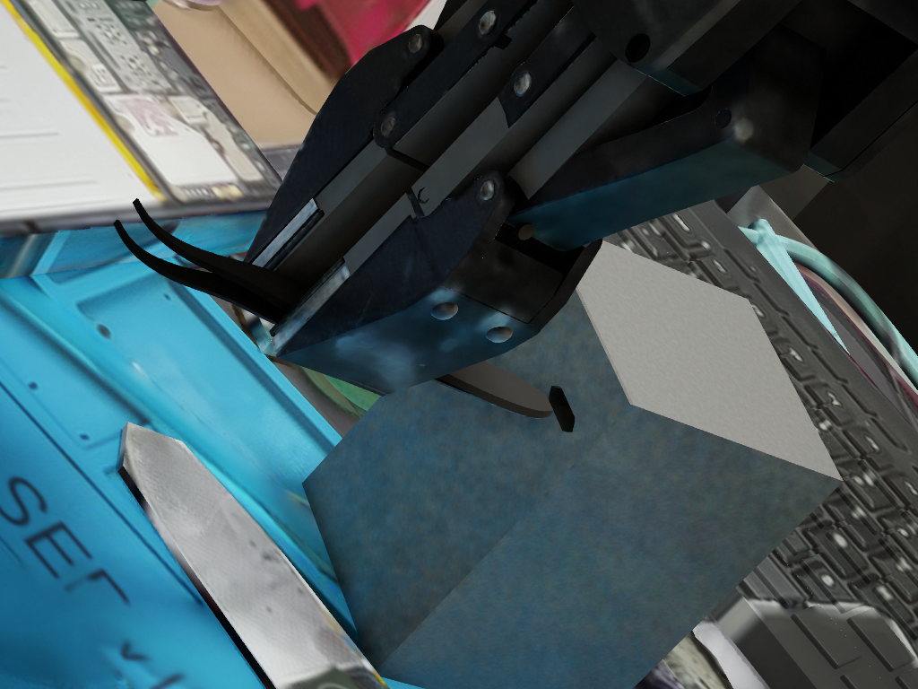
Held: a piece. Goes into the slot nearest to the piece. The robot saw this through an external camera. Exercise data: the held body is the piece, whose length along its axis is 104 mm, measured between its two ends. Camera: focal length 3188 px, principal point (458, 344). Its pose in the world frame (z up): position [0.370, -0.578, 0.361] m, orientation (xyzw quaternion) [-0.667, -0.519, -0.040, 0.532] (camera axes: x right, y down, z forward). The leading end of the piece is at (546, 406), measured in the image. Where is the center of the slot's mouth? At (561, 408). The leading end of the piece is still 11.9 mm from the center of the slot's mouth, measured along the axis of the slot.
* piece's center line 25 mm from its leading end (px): (456, 370)
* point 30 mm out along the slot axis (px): (449, 368)
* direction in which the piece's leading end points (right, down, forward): [0.69, 0.28, 0.67]
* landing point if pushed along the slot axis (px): (590, 422)
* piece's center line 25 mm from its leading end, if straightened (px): (450, 372)
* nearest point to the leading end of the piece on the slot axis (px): (517, 393)
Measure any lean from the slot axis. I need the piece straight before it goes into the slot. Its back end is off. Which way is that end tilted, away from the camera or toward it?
Toward the camera.
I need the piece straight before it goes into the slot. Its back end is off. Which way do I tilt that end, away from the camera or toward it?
Away from the camera.
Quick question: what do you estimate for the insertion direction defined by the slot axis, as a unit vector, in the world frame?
[0.22, 0.98, 0.00]
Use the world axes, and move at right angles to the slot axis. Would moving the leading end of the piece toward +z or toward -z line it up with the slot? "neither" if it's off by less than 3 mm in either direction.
-z
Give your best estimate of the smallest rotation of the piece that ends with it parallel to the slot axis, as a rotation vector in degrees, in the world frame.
[3, -1, -2]
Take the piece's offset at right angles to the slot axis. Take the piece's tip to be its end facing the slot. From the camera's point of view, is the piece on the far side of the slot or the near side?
The near side
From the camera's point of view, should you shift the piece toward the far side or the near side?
The far side
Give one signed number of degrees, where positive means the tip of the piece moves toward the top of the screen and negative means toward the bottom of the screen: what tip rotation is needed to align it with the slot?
1.8
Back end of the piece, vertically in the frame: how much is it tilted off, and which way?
1.8°, up
